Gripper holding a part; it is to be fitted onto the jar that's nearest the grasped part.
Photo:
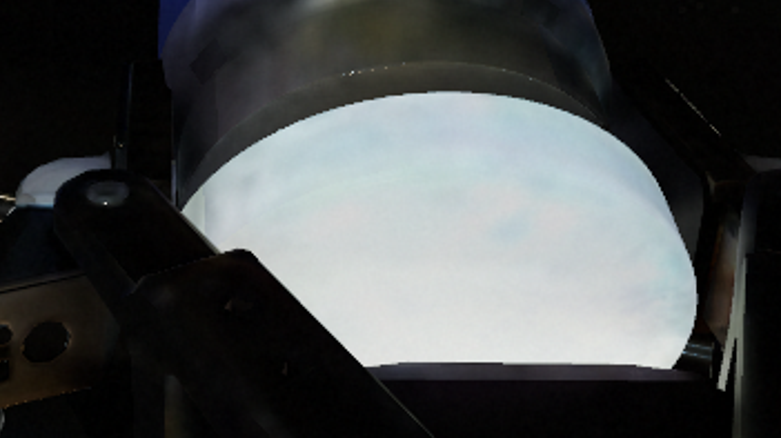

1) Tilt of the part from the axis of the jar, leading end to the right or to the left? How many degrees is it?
Left, 1°
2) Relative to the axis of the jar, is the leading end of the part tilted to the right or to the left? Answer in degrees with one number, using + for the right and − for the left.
-1
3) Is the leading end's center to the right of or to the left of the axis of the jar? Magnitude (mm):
Right, 0.1 mm
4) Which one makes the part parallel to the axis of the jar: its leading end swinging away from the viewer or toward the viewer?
Toward
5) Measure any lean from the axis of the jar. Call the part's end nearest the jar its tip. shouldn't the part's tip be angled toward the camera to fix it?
yes
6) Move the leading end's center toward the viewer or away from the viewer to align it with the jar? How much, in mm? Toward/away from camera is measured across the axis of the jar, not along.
Toward, 4.7 mm
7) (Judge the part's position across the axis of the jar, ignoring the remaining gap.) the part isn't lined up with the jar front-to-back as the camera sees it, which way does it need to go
forward, toward the camera
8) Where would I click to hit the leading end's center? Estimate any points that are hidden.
[409, 273]
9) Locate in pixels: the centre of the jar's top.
[398, 221]
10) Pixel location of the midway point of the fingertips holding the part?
[373, 103]
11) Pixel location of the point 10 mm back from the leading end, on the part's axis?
[423, 339]
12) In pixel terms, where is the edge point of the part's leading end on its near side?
[374, 96]
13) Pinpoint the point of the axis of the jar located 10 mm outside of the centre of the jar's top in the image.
[411, 285]
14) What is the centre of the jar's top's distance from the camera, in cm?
15.1 cm
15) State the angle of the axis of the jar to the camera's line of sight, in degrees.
54°
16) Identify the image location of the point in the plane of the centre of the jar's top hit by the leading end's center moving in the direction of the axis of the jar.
[403, 241]
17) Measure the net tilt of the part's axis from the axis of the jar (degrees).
3°
